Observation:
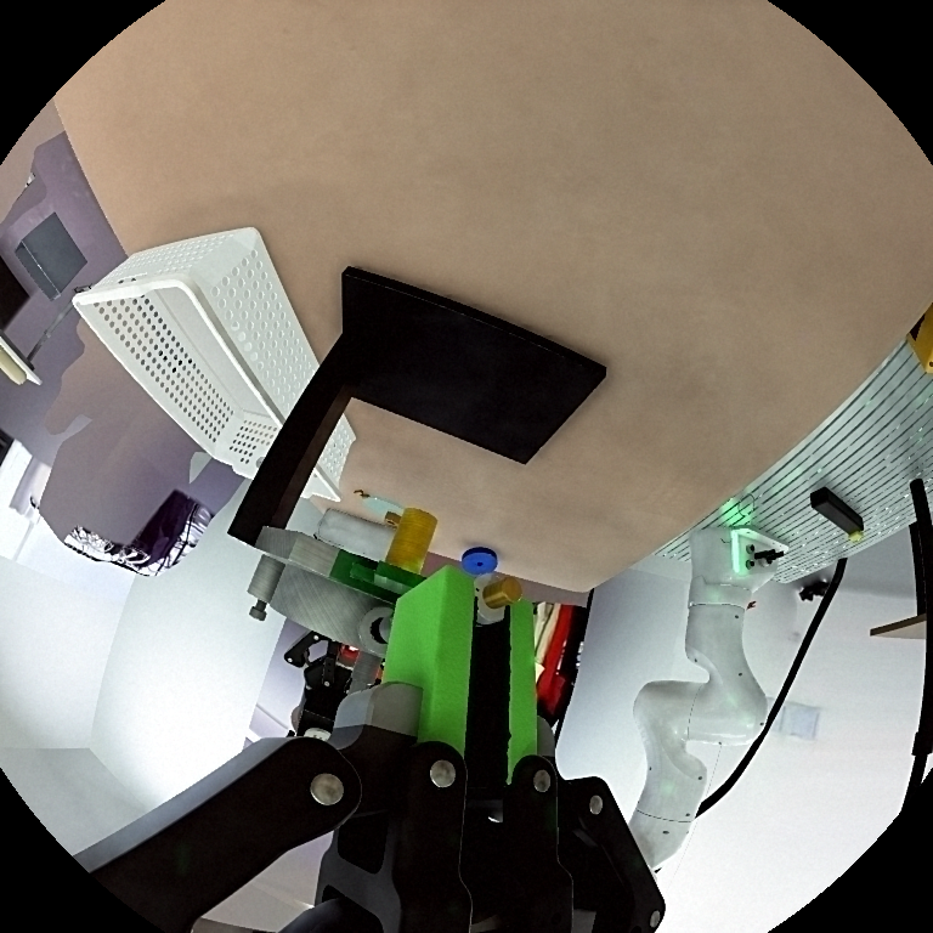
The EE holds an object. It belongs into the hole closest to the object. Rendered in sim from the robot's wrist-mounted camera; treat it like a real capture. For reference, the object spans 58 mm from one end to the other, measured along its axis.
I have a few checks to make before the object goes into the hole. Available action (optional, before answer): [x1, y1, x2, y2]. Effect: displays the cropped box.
[330, 570, 460, 700]
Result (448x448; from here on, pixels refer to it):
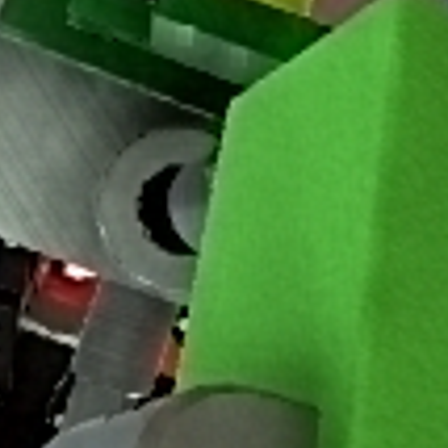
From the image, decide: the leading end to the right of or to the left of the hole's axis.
right
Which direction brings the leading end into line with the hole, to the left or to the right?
left
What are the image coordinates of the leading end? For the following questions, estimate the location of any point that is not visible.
[213, 207]
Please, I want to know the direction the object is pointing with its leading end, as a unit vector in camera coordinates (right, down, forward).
[-0.60, 0.47, 0.64]
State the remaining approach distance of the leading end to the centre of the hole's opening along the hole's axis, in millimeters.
Can't tell exactly when looking along the axis: about 21 to 38 mm. A side view would help.
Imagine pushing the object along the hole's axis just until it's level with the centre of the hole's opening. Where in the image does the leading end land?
[200, 206]
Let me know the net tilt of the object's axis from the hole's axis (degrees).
26
